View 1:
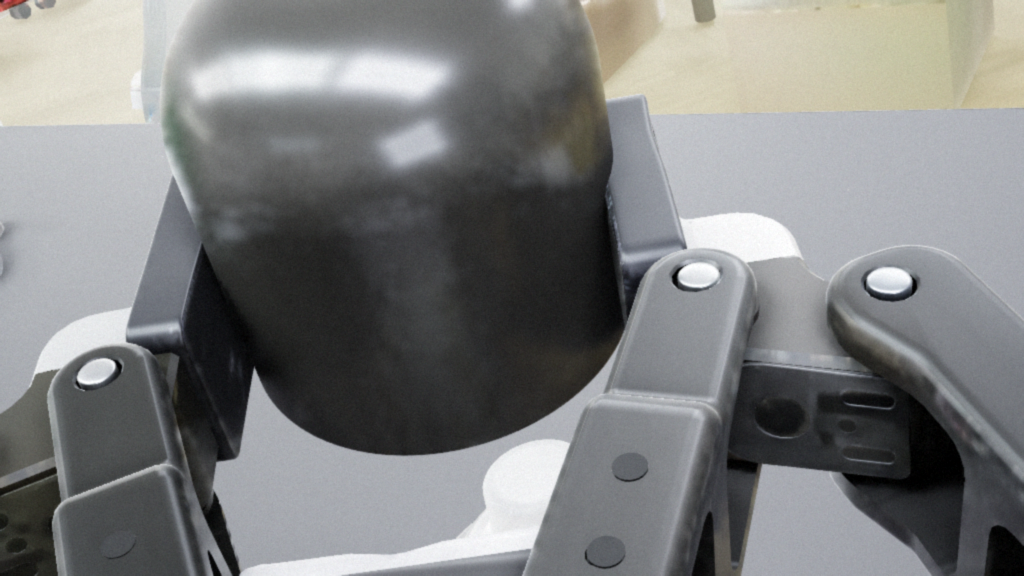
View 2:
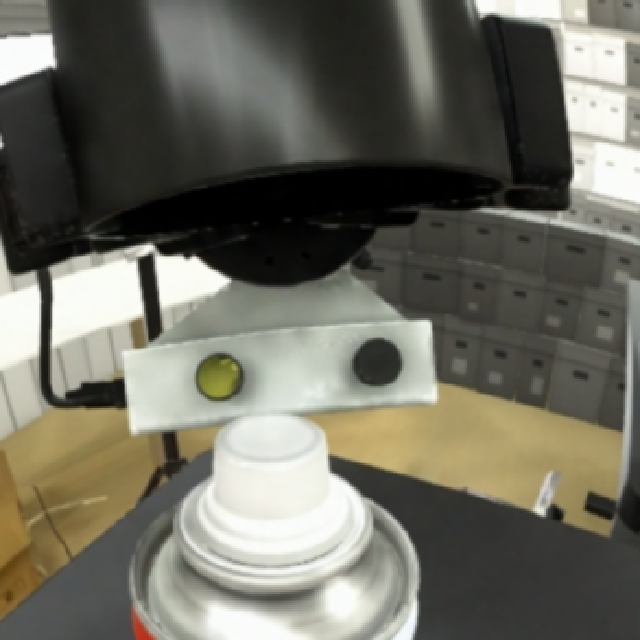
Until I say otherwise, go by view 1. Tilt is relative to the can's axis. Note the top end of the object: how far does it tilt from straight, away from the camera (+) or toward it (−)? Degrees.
-11.8°
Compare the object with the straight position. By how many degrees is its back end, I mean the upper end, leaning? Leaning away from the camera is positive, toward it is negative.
-11.8°
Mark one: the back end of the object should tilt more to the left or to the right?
left
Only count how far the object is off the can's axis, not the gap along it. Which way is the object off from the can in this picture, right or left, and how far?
Left, 4.7 mm
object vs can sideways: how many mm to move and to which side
4.7 mm, right
